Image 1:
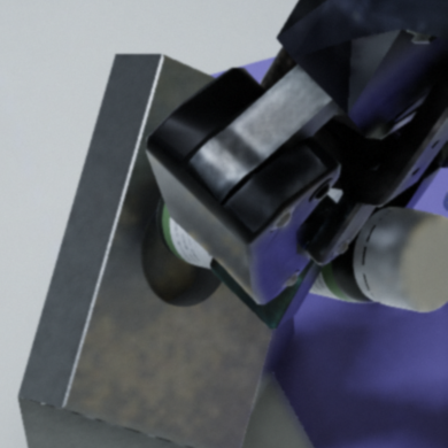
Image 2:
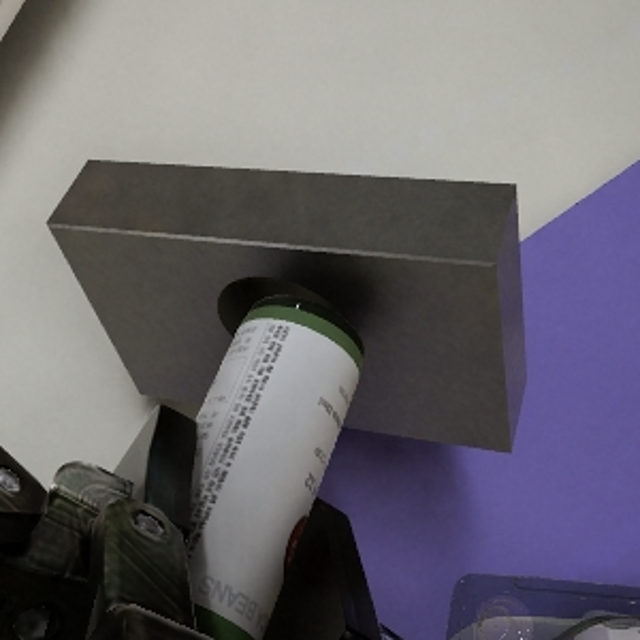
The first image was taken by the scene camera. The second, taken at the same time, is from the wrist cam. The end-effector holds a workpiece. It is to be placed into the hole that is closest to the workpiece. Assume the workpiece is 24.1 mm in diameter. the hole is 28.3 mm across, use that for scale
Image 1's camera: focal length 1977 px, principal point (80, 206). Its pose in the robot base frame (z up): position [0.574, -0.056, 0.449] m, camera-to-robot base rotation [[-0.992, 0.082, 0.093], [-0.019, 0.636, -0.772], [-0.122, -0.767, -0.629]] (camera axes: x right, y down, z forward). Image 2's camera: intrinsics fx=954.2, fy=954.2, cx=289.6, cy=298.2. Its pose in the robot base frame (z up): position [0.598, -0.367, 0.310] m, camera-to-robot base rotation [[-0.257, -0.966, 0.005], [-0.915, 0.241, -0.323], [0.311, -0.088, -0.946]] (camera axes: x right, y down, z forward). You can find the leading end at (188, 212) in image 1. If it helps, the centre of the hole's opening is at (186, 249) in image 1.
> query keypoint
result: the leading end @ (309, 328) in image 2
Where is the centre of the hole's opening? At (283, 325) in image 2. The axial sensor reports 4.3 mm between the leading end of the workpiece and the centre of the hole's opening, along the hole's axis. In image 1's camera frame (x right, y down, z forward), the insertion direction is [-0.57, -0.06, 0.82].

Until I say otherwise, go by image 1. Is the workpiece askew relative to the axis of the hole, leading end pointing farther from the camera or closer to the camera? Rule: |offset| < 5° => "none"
none
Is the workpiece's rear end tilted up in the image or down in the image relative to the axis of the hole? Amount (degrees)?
4° down
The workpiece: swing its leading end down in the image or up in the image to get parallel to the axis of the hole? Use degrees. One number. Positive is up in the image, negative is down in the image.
-4
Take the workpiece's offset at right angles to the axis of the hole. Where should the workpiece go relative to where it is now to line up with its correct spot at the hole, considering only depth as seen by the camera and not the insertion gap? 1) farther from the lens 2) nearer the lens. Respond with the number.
1
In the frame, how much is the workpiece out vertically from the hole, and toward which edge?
9.0 mm, toward the top edge
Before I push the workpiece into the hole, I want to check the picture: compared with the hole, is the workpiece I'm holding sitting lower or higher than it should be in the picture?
higher
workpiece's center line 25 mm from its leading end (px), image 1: (259, 227)
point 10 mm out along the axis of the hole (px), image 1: (212, 252)
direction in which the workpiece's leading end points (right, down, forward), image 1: [-0.62, -0.14, 0.78]
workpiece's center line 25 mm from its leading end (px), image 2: (261, 443)
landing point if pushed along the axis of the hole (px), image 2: (316, 310)
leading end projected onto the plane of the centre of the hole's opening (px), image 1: (177, 211)
